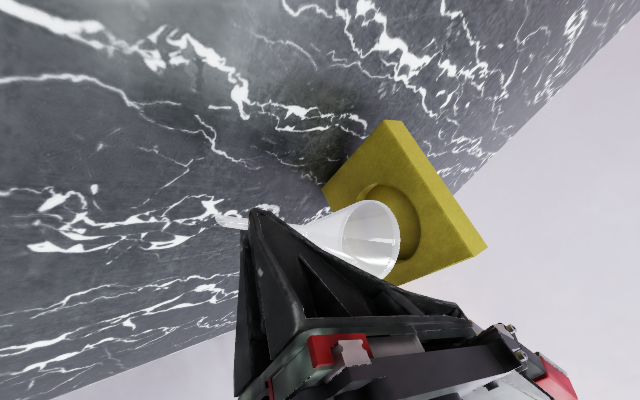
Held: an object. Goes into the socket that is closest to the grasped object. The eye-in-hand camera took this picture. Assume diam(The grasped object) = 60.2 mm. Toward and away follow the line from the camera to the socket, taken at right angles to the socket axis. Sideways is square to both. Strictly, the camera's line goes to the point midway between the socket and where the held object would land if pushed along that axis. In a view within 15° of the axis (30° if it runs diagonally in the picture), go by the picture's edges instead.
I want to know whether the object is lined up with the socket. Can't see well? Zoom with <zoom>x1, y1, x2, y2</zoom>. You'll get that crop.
<zoom>190, 80, 500, 390</zoom>
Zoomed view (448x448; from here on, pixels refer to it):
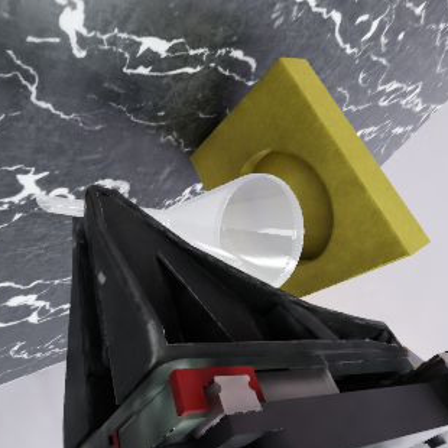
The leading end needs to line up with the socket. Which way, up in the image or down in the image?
Up
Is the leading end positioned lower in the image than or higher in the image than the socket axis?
Lower
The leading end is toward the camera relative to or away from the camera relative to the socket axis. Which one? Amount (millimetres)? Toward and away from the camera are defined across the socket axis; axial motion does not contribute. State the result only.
Away, 9.6 mm
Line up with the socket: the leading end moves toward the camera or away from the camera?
Toward
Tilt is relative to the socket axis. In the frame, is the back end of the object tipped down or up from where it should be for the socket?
up
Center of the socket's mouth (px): (278, 208)
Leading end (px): (256, 232)
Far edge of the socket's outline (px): (239, 222)
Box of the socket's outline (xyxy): [234, 148, 333, 267]
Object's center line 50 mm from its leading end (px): (173, 221)
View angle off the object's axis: 46 deg
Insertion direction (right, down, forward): [0.77, -0.14, 0.62]
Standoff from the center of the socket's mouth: 11.4 mm
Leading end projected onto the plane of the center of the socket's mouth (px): (270, 226)
